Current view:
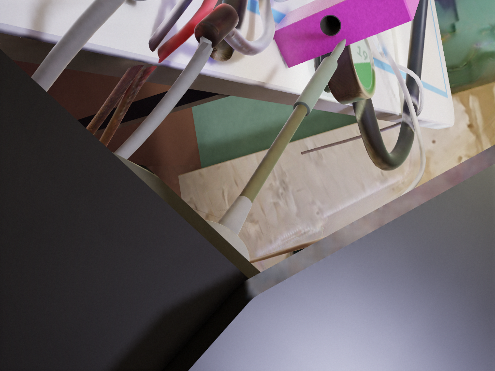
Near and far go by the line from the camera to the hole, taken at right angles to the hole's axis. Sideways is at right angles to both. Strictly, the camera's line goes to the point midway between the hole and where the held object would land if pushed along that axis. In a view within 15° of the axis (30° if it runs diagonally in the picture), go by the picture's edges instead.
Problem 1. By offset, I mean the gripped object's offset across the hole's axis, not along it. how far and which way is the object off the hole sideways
9.8 mm right

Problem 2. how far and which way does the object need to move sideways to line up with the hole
9.8 mm left

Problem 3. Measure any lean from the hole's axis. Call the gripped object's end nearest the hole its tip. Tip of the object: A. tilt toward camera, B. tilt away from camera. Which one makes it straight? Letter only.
B
